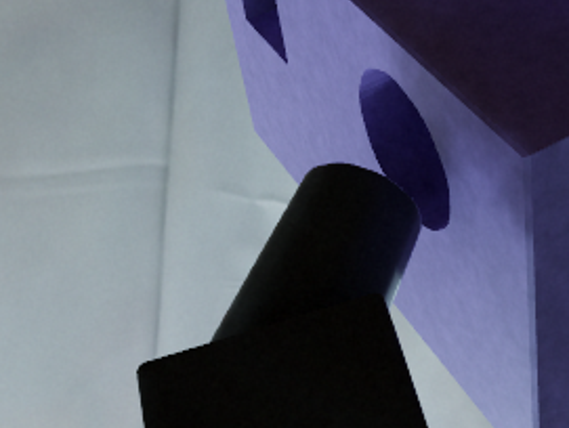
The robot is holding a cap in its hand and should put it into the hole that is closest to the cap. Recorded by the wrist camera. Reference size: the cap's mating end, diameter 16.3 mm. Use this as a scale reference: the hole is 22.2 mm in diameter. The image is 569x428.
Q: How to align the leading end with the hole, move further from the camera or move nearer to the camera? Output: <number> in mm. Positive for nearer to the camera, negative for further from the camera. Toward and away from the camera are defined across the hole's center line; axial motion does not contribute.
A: -4.1
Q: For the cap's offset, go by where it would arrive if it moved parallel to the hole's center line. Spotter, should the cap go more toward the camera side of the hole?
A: No
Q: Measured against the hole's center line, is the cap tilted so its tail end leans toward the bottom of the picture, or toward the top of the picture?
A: down
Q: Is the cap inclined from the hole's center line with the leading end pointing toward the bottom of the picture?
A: no
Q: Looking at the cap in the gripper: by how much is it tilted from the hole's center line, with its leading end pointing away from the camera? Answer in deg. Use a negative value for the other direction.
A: 20.7
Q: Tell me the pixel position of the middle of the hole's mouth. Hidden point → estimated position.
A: (402, 150)
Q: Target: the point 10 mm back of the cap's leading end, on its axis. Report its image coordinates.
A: (330, 270)
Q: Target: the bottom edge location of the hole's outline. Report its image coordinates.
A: (440, 231)
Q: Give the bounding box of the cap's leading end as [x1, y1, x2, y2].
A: [305, 158, 424, 238]
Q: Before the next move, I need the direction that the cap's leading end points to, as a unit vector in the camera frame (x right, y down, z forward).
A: [0.30, -0.71, 0.64]
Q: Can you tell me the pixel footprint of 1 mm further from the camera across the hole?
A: 2.7
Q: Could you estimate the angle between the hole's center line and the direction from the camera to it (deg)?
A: 70.6°
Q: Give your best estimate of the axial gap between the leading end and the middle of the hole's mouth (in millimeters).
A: 8.4 mm
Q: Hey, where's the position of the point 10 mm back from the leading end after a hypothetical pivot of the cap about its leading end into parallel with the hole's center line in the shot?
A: (287, 236)
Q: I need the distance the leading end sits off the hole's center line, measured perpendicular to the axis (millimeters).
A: 5.4 mm
